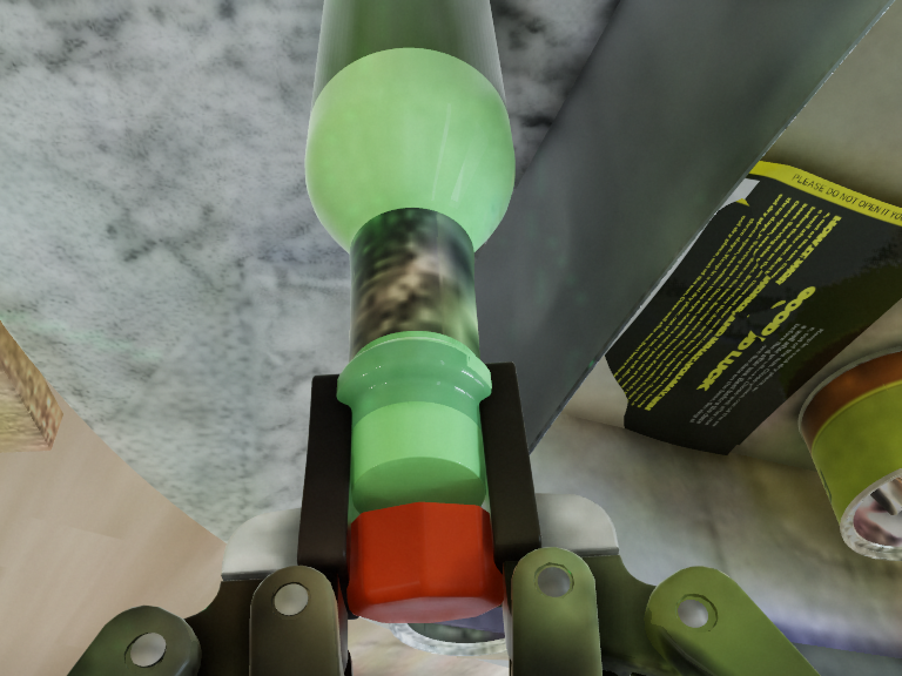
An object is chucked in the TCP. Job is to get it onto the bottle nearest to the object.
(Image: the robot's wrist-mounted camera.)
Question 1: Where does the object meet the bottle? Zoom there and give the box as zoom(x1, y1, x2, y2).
zoom(340, 390, 580, 630)
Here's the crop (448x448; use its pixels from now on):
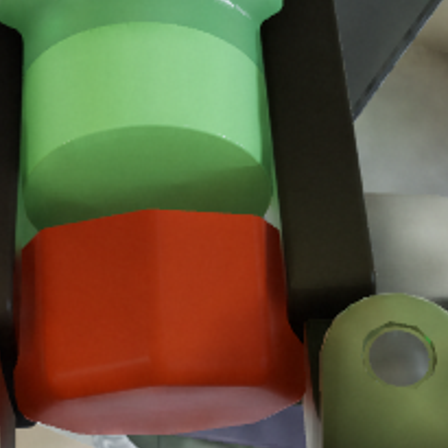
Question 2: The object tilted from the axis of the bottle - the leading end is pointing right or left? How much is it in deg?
Left, 1.6°
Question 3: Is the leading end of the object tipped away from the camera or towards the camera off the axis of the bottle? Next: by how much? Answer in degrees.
Towards, 15.7°
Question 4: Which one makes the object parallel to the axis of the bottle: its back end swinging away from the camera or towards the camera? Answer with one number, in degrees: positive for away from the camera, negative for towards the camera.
-15.7
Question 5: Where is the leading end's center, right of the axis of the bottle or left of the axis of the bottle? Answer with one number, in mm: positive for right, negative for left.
+0.5
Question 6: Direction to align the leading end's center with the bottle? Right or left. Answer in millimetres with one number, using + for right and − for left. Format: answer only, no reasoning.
-0.5
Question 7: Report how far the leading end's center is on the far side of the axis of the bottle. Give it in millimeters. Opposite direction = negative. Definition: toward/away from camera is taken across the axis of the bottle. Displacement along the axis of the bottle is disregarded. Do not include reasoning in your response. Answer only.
+2.4
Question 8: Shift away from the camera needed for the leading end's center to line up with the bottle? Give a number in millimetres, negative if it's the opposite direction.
-2.4
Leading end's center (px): [154, 251]
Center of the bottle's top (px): [147, 199]
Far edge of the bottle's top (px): [149, 267]
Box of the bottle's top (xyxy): [20, 124, 273, 266]
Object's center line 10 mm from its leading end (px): [160, 369]
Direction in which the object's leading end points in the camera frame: [-0.07, -0.88, 0.47]
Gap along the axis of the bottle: 3.7 mm
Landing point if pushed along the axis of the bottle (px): [153, 214]
